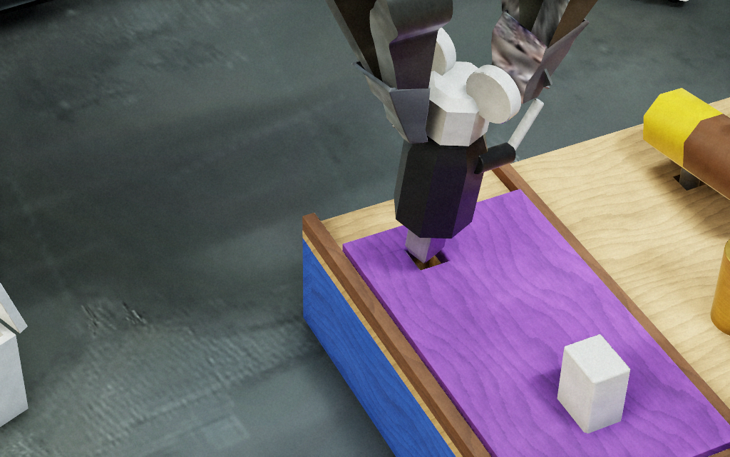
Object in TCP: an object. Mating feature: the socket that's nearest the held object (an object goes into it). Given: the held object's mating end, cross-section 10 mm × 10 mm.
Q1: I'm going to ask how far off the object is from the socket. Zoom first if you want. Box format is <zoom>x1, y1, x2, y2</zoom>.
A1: <zoom>360, 130, 520, 290</zoom>
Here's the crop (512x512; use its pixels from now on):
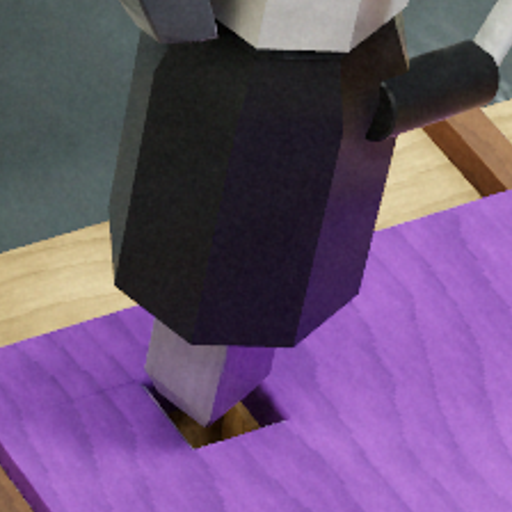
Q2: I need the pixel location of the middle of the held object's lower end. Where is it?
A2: (202, 393)
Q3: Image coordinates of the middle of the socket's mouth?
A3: (214, 398)
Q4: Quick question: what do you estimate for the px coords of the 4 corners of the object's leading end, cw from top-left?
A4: (150, 391), (198, 352), (254, 395), (206, 435)
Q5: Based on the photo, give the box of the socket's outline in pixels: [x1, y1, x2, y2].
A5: [142, 352, 287, 446]
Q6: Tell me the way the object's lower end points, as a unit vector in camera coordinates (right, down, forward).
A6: [-0.11, 0.63, 0.77]
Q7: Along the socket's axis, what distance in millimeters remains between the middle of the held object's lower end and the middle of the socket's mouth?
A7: 2 mm
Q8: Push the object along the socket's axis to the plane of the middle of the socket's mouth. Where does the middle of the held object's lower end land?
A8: (201, 404)
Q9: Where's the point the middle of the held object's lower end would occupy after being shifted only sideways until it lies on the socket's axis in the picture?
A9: (215, 388)
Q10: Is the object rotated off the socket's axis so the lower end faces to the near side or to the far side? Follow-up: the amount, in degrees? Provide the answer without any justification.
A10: 10° to the far side
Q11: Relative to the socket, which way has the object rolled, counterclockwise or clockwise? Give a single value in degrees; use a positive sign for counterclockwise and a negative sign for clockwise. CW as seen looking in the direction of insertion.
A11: 22
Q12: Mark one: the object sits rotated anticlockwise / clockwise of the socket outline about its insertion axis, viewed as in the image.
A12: anticlockwise
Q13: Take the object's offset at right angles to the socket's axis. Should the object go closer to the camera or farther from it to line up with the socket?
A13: Farther
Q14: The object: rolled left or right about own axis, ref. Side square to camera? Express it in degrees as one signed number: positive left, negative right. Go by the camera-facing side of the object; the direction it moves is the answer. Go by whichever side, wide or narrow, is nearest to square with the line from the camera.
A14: 32
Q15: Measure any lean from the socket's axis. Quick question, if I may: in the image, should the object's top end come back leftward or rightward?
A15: It should come back 6° leftward.
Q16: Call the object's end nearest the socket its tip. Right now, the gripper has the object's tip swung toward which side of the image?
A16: Left
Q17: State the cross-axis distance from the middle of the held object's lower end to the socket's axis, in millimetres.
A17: 2
